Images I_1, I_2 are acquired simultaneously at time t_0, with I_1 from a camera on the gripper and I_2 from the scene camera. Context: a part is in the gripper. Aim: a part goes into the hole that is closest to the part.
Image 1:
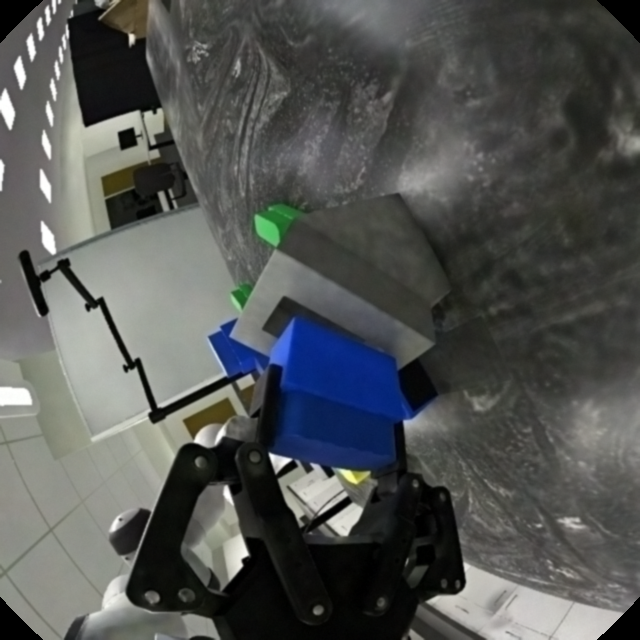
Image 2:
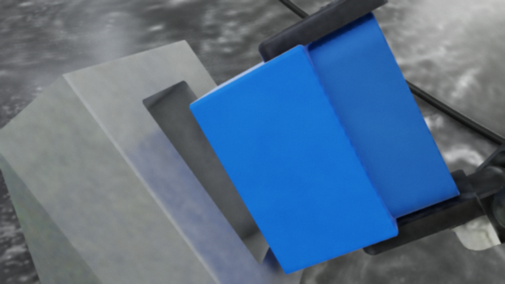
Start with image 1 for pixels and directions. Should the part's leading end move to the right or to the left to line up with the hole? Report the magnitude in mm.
Left, 8.4 mm

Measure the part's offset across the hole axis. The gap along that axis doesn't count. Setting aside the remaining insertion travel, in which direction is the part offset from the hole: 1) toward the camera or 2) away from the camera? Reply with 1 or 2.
2

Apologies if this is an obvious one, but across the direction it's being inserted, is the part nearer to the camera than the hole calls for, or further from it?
further

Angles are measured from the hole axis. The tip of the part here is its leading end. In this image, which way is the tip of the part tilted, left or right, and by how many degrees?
Left, 7 degrees

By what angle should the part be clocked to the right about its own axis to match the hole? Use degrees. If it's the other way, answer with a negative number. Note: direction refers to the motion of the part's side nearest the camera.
+1
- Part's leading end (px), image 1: [334, 354]
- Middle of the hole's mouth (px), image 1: [322, 340]
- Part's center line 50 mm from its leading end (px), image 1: [332, 439]
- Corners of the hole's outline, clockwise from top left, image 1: [283, 295], [385, 350], [352, 375], [261, 329]
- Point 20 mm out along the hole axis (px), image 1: [315, 368]
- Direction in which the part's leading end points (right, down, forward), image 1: [0.05, -0.70, 0.71]
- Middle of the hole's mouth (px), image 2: [219, 166]
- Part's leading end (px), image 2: [250, 175]
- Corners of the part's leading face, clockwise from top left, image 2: [187, 105], [218, 85], [298, 229], [286, 276]
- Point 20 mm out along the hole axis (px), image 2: [265, 138]
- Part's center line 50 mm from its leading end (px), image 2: [388, 113]
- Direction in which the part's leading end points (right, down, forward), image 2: [-0.85, 0.41, 0.34]
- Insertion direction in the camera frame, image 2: [-0.78, 0.48, 0.41]
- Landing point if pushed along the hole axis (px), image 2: [235, 184]
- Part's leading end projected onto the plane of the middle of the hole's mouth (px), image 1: [336, 345]

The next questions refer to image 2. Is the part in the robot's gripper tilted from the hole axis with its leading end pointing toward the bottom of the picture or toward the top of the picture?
Up

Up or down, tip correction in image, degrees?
Down 6°

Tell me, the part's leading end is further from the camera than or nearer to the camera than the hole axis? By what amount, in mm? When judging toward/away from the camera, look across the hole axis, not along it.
Further, 2.9 mm
